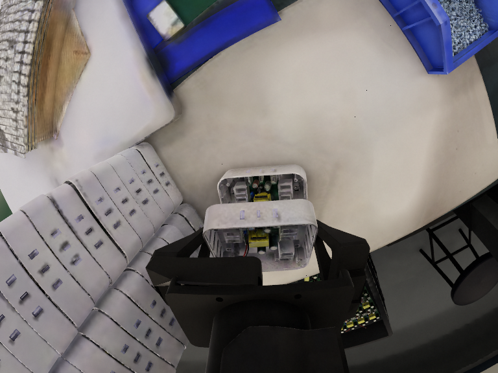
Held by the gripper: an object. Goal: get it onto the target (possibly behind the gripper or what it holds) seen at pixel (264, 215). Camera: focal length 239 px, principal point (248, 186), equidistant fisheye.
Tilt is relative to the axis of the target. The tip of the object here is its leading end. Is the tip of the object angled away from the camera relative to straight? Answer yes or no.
no
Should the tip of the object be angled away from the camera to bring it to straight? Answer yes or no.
yes
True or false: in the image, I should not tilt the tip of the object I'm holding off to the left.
True
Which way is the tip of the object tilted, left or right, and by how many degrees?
Left, 14 degrees
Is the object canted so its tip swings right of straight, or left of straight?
Left
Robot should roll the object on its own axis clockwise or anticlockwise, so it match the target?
anticlockwise
